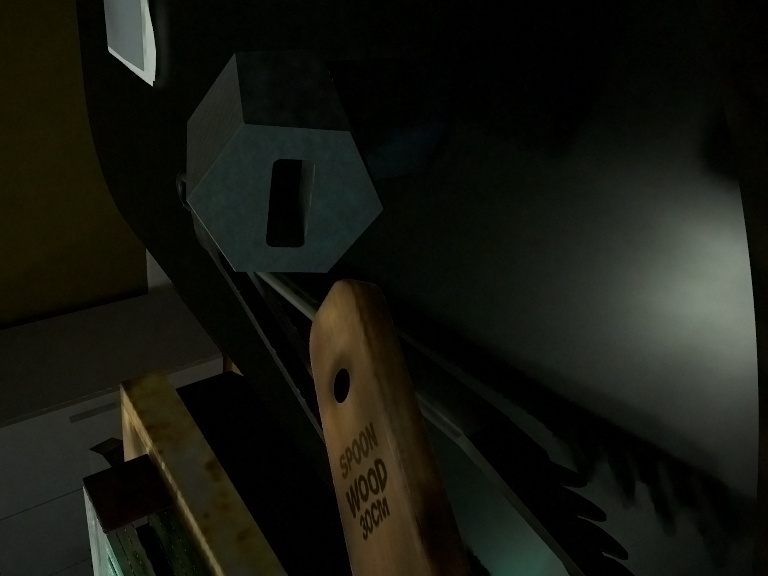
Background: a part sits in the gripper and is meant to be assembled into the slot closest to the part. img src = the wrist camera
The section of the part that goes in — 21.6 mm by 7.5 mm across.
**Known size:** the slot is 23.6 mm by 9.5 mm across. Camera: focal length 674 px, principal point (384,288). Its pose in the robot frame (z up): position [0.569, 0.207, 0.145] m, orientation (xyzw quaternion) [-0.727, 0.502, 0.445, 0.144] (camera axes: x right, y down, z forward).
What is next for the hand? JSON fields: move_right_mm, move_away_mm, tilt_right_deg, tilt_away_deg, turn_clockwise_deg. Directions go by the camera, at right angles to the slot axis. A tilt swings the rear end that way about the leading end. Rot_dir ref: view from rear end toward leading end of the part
{"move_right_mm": -5.8, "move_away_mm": -4.4, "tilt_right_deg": 0, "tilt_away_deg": -7, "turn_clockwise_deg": -15}

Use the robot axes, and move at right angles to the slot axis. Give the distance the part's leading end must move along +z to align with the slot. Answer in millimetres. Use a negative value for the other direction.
6.3

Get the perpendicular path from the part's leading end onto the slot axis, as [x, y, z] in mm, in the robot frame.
[2.9, 2.3, 6.3]

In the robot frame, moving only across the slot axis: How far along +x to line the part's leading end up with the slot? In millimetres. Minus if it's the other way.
2.9

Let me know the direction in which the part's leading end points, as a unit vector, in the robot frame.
[0.27, 0.89, -0.36]
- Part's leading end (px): (338,298)
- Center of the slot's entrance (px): (289,205)
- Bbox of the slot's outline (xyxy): [265, 158, 316, 247]
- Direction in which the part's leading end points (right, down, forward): [-0.23, -0.72, 0.65]

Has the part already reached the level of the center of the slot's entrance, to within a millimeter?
No
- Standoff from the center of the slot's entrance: 29.9 mm
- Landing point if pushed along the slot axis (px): (318,216)
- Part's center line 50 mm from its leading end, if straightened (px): (394,521)
